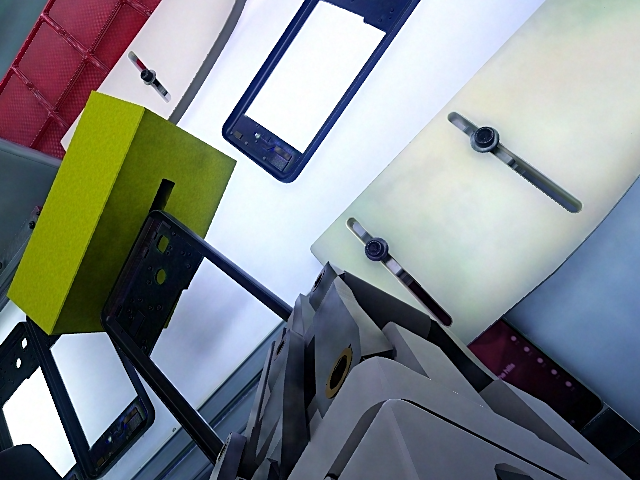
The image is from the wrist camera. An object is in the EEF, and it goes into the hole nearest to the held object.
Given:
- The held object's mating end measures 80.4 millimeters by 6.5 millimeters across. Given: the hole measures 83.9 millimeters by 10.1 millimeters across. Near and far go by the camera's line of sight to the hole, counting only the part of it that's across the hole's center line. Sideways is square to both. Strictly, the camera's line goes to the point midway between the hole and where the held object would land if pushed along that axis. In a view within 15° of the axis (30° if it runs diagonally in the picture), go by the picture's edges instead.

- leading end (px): [128, 263]
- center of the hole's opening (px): [143, 240]
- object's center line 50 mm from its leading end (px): [173, 308]
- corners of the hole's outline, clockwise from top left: [163, 177], [175, 182], [125, 300], [111, 300]
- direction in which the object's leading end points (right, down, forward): [-0.75, -0.45, 0.49]
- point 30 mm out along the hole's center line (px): [174, 258]
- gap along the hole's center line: 7 mm
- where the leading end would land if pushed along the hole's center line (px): [121, 259]
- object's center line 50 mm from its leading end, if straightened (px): [182, 298]
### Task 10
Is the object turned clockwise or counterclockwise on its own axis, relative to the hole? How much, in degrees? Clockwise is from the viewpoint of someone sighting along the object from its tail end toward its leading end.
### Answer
counterclockwise, 2 degrees
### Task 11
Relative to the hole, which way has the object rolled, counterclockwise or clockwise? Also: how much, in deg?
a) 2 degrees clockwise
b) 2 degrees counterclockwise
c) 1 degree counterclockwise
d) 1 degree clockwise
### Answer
b
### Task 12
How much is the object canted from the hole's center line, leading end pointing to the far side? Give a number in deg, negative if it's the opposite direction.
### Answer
1
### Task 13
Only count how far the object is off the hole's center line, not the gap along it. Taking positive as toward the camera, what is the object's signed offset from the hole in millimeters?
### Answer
+5 mm
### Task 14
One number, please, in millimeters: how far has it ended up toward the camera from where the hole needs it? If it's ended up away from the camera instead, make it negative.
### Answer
+5 mm
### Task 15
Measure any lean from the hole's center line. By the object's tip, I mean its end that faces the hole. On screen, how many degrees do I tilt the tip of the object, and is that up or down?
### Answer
8°, down
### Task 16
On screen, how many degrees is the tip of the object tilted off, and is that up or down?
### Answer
8°, up
